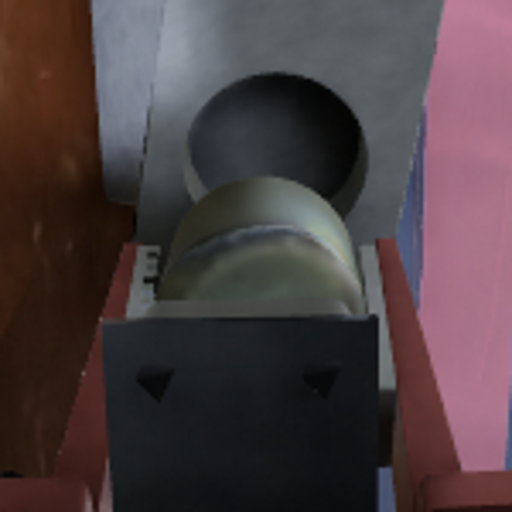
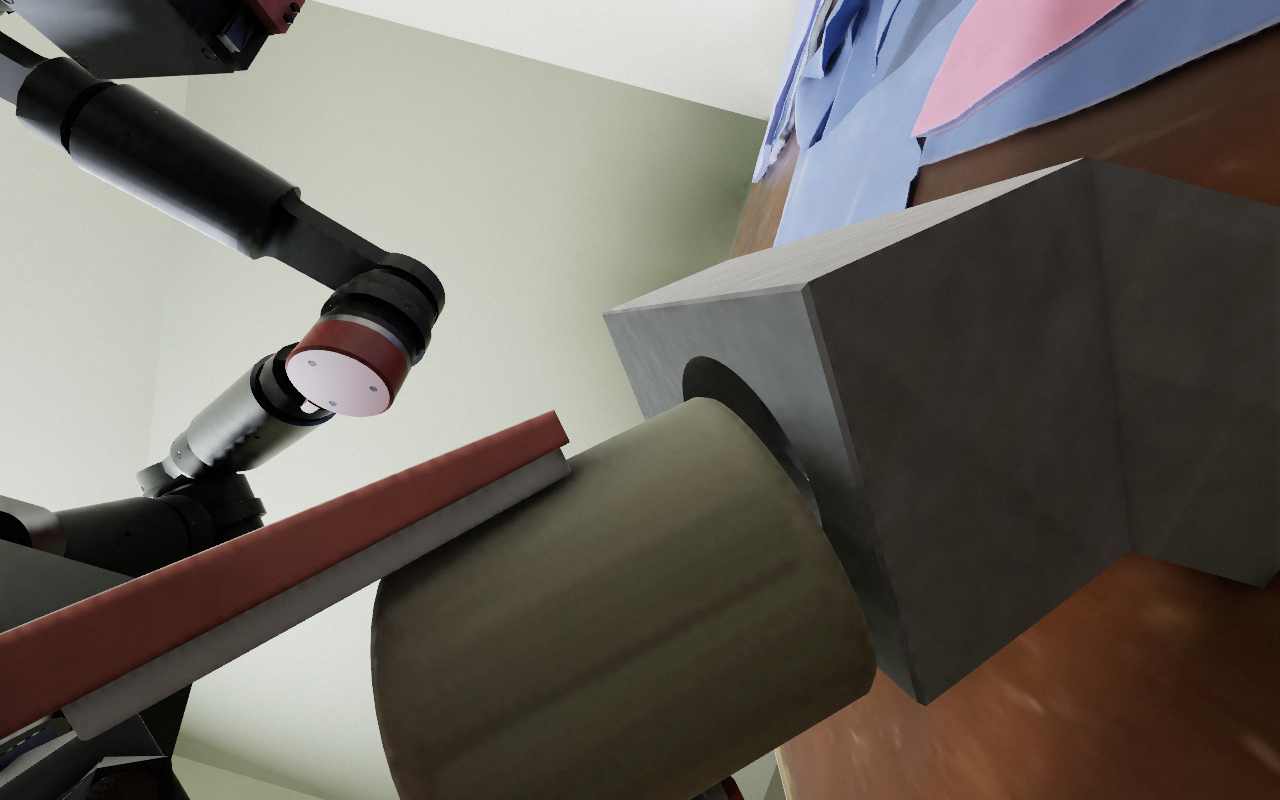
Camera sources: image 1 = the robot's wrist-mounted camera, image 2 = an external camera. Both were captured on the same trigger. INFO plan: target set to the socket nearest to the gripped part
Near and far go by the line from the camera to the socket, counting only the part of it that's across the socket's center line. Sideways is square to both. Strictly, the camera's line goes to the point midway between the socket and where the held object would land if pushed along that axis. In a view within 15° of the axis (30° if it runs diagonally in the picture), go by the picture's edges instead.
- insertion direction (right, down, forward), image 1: [0.01, -0.32, 0.95]
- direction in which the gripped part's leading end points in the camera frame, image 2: [0.90, -0.43, 0.11]
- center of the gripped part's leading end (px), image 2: [771, 527]
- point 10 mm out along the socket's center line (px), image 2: [690, 487]
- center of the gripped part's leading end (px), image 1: [262, 263]
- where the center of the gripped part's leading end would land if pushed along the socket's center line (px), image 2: [818, 499]
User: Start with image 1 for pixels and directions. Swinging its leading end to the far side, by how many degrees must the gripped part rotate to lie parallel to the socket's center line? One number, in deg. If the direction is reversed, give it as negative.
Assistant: -6
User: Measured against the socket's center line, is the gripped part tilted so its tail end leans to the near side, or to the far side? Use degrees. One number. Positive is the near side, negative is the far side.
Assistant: 6
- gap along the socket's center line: 7.5 mm
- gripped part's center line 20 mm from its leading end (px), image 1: [261, 295]
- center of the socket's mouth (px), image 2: [740, 460]
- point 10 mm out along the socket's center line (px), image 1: [276, 178]
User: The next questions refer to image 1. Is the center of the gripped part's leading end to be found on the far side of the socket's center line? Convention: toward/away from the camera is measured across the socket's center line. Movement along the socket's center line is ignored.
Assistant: yes
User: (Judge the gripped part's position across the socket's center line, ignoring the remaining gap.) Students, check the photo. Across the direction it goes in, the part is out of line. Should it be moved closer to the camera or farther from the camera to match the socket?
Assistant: Closer
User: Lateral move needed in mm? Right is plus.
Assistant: 3.7 mm
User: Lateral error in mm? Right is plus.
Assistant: -3.7 mm
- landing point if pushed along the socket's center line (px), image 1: [261, 249]
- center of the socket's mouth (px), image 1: [275, 162]
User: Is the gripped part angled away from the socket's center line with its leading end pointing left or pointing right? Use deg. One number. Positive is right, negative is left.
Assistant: 1
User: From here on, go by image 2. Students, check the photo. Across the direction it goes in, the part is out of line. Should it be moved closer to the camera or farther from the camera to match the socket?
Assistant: Farther
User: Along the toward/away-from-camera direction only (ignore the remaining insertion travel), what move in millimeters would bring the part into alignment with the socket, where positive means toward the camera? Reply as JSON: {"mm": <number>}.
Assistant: {"mm": -17.0}
